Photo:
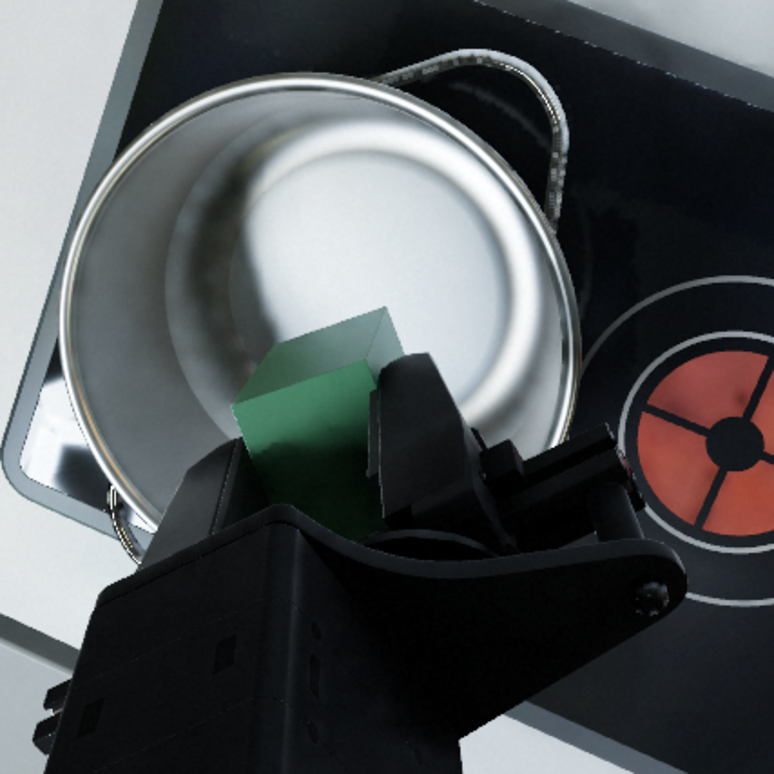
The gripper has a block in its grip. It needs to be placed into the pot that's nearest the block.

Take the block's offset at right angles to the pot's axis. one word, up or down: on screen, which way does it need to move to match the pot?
up

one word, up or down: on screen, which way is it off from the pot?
down

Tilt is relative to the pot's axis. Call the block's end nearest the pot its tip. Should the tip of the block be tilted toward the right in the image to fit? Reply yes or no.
yes

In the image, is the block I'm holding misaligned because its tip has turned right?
No

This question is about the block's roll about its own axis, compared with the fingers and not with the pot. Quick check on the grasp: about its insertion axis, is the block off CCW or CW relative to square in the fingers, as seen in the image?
CW

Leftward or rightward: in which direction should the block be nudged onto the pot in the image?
Leftward

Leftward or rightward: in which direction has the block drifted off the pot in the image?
Rightward
